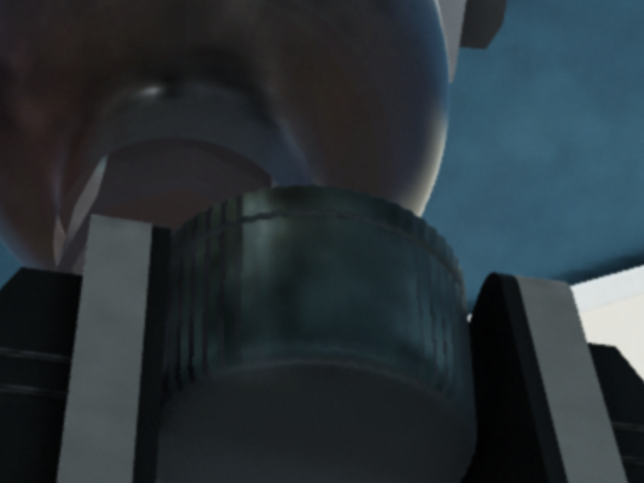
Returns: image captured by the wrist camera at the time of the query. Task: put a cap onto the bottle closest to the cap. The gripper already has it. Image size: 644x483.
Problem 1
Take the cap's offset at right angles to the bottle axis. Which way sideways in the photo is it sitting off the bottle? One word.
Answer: right

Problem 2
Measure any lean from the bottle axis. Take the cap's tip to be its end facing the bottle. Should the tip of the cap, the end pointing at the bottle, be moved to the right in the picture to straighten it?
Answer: Yes

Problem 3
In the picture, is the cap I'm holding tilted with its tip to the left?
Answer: Yes

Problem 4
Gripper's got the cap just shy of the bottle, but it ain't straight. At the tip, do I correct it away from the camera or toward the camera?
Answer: Away

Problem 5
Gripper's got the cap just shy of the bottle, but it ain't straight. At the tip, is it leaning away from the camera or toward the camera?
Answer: Toward

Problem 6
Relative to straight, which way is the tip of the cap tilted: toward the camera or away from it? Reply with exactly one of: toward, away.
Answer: toward

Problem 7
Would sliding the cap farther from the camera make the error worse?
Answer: No

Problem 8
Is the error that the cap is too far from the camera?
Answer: No

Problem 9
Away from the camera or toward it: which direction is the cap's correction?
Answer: Away from the camera.
